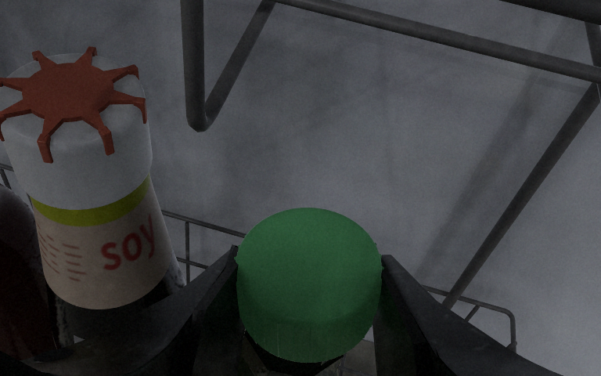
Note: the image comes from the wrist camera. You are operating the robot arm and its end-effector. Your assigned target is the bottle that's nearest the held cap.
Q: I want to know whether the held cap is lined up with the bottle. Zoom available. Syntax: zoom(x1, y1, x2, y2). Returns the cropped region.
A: zoom(200, 186, 390, 376)
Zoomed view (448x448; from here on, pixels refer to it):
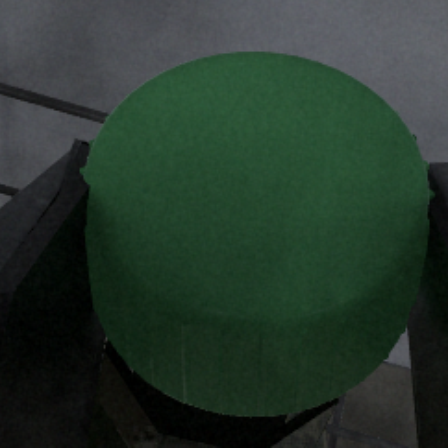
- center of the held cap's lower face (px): (252, 268)
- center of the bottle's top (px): (231, 331)
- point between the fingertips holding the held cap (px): (258, 147)
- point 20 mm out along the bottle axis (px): (254, 252)
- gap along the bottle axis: 18.0 mm
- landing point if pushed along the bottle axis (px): (231, 337)
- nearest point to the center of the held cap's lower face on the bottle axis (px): (251, 261)
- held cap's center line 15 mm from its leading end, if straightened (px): (273, 198)
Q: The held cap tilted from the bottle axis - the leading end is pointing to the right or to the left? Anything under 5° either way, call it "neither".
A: right
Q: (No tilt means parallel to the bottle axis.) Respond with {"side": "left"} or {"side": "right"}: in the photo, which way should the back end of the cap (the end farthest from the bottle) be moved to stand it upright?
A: {"side": "right"}
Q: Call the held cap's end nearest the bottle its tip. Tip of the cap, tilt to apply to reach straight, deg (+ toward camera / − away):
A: -3°
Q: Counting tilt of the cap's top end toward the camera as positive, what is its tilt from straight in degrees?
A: -3°
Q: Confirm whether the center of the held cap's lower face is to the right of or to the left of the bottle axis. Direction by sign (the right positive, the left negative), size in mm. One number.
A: 0.3
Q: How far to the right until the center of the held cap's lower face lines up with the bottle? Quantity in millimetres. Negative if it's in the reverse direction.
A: -0.3
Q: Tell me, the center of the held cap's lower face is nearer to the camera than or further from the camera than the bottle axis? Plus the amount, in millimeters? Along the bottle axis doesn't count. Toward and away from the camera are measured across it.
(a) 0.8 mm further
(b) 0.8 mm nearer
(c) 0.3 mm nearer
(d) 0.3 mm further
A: b
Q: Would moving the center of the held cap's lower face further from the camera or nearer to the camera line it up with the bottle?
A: further
